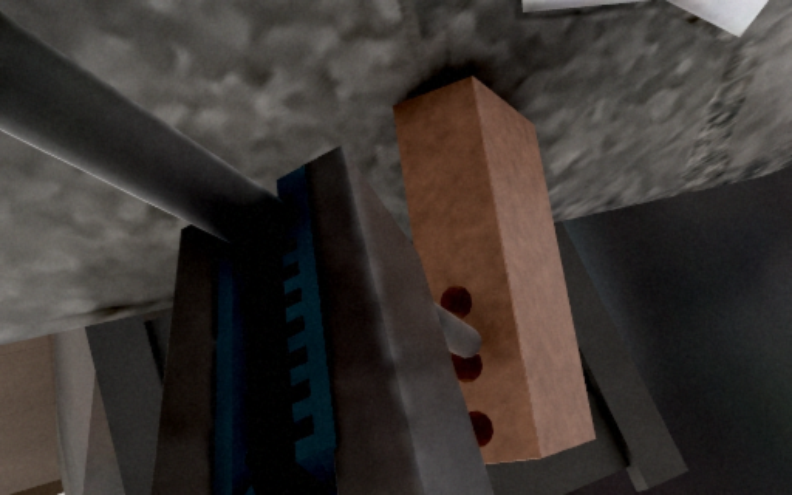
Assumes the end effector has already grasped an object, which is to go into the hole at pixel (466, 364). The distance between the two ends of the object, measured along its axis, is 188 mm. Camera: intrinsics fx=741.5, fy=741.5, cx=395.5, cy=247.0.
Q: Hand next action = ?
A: Swing the object's back end 7° down in the image and 10° farther from the camera, pivoting on its leading end. Move the object 5 mm down in the image and 3 mm farther from the camera. Then guide it straight in.
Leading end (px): (468,343)
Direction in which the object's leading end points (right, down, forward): [0.33, 0.26, 0.91]
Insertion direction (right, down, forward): [0.50, 0.13, 0.86]
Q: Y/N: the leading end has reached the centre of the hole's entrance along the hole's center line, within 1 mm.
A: No
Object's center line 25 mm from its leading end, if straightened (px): (421,342)
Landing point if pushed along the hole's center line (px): (477,344)
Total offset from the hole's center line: 6 mm
